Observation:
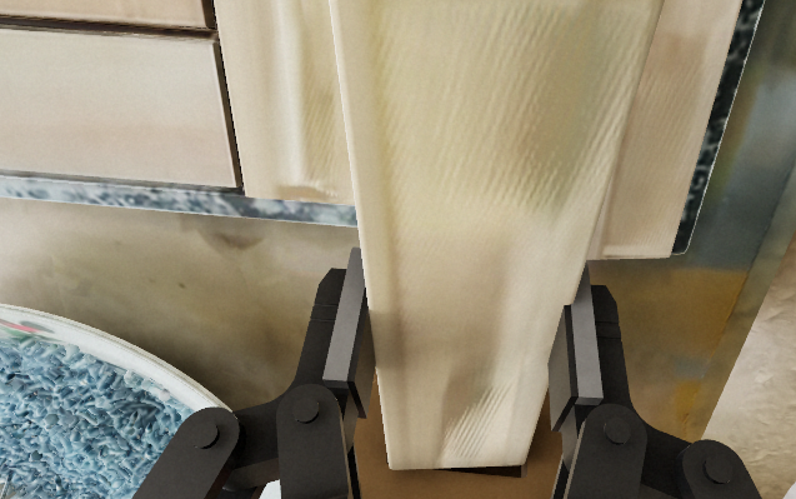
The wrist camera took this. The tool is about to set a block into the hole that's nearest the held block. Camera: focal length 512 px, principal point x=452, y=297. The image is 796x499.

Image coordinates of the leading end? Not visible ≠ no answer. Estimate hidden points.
x=456, y=449
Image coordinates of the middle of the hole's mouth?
x=457, y=450
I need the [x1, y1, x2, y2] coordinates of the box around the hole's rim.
[384, 423, 527, 478]
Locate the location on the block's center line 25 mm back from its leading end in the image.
x=459, y=411
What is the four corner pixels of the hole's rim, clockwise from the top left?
x=392, y=423, x=527, y=436, x=527, y=478, x=384, y=464
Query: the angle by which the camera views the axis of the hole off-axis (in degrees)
27
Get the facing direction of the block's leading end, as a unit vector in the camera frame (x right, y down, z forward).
[-0.03, 0.69, 0.73]
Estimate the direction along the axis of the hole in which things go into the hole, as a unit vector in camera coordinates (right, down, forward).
[-0.04, 0.69, 0.73]
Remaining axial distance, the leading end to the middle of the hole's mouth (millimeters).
0.2 mm
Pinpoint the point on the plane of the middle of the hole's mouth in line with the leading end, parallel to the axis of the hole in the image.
x=456, y=449
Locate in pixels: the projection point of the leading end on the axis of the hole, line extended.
x=457, y=449
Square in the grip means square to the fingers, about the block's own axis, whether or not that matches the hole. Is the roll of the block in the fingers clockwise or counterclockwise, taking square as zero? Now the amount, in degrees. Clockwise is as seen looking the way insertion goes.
6 degrees counterclockwise
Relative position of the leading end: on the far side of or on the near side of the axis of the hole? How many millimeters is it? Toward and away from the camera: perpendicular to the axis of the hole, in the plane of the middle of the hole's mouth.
0.3 mm to the far side
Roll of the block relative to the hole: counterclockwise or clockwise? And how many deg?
8 degrees counterclockwise
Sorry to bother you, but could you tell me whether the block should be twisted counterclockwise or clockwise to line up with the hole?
Clockwise
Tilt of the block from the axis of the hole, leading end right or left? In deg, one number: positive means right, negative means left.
0
